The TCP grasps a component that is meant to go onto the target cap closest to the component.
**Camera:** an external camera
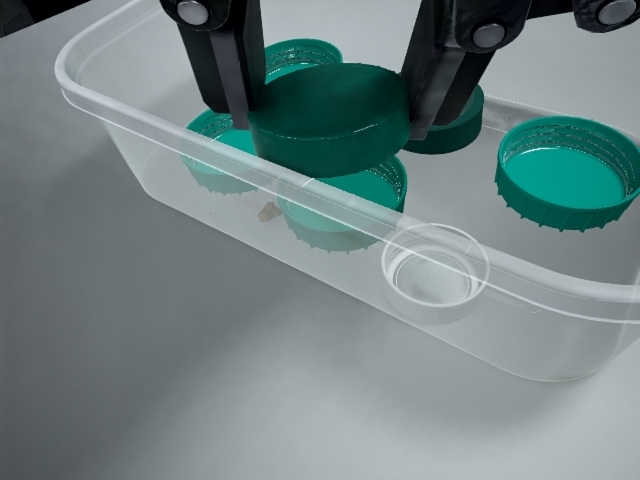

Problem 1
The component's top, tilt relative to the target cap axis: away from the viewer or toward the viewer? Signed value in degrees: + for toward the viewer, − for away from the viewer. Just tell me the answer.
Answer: -8

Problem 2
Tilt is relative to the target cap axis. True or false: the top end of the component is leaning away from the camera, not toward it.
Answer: True

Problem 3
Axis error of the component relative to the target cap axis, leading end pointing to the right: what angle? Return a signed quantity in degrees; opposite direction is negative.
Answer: 0

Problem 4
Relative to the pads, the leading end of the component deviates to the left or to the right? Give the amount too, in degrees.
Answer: right, 11°

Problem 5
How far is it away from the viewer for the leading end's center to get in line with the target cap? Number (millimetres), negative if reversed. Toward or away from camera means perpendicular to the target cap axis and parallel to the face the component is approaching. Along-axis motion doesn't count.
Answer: 6
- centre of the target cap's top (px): (340,181)
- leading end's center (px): (331,132)
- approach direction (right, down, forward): [0.12, 0.63, 0.77]
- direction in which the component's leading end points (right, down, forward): [0.13, 0.73, 0.67]

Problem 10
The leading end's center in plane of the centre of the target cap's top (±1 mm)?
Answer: no
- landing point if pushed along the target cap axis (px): (338,194)
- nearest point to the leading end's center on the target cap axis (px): (333,118)
